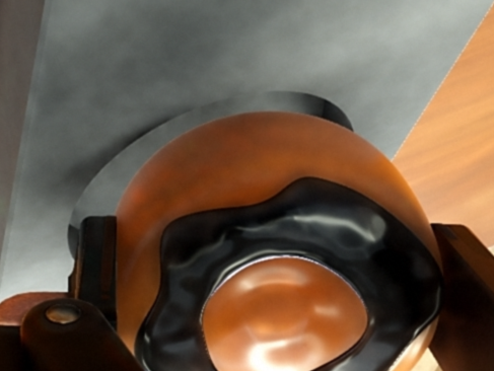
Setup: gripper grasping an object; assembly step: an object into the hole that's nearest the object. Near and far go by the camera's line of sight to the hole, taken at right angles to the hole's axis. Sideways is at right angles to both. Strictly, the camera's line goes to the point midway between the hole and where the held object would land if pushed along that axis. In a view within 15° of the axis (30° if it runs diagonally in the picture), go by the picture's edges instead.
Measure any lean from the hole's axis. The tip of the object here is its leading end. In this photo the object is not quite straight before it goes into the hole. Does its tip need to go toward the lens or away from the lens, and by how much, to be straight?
Toward the lens, 30°

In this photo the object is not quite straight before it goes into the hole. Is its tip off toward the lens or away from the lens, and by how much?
Away from the lens, 30°

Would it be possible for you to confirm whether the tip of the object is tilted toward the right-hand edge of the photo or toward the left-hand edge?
It is tilted toward the right-hand edge.

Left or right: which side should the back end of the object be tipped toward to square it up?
Right

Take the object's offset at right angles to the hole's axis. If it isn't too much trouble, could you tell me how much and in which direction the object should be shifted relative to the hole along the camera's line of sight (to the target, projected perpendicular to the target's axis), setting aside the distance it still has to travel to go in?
4.3 mm away from the camera

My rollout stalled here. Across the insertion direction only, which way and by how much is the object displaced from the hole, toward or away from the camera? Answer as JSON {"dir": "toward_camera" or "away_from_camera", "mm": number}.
{"dir": "toward_camera", "mm": 4.3}

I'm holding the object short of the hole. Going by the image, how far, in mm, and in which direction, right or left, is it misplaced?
4.5 mm, right

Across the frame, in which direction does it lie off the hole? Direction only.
right
